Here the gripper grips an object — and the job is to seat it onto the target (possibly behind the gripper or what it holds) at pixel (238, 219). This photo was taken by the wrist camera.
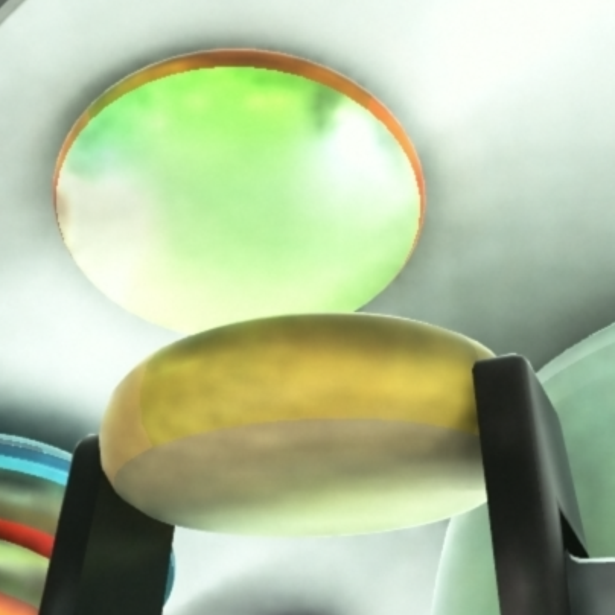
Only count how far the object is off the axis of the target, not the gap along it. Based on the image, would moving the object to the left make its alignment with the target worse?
No

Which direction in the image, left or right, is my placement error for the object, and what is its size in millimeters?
Right, 14 mm

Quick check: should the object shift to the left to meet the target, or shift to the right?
It should shift to the left.

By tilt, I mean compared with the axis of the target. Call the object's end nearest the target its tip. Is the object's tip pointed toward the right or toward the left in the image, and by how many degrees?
Toward the left, 2°

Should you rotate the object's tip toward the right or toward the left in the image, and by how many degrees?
Toward the right, 2°

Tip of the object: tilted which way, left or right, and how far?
2° to the left

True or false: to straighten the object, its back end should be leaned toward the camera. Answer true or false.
true

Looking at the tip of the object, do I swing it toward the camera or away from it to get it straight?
Away
